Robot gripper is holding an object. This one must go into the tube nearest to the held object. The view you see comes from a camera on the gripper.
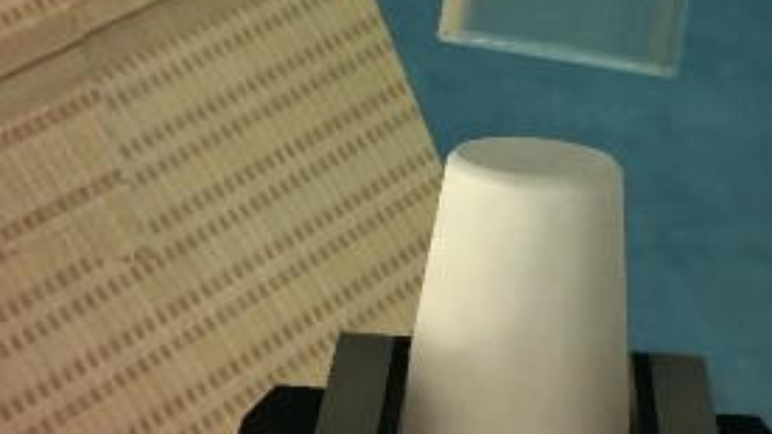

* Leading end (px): (535, 156)
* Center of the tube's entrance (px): (556, 59)
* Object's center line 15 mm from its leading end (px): (521, 322)
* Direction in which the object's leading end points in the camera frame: [0.08, -0.98, -0.16]
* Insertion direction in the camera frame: [0.16, -0.99, 0.02]
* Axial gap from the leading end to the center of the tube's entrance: 9 mm
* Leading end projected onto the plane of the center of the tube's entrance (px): (551, 58)
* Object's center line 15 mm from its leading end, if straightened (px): (507, 327)
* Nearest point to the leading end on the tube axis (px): (540, 157)
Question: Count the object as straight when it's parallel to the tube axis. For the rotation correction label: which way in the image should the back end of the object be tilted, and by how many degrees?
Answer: Left, 4°
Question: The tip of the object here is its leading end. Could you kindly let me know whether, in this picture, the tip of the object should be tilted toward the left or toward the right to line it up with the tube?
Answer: The tip should be tilted toward the right.
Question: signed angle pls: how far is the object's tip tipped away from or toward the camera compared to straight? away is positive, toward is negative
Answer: -10°
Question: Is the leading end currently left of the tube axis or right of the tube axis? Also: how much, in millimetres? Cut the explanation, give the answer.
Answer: 0 mm
